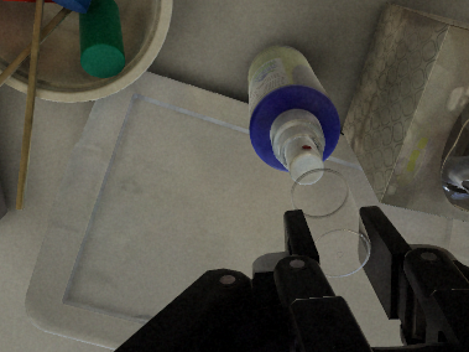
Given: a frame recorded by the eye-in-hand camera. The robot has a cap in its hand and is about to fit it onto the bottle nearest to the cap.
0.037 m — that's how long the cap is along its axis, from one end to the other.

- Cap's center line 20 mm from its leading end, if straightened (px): (327, 219)
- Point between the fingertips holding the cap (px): (330, 231)
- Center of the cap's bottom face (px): (319, 193)
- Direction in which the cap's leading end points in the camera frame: [-0.04, -0.48, 0.88]
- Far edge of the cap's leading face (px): (326, 216)
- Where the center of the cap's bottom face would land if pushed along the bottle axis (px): (310, 164)
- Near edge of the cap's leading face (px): (312, 169)
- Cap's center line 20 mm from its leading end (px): (329, 223)

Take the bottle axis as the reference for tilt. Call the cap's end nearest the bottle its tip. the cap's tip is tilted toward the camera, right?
yes

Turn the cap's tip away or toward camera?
away
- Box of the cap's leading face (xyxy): [290, 168, 348, 217]
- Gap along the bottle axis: 30 mm
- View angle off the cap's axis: 34 degrees
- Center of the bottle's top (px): (306, 169)

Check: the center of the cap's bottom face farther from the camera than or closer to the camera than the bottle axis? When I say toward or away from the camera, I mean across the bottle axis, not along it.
Closer
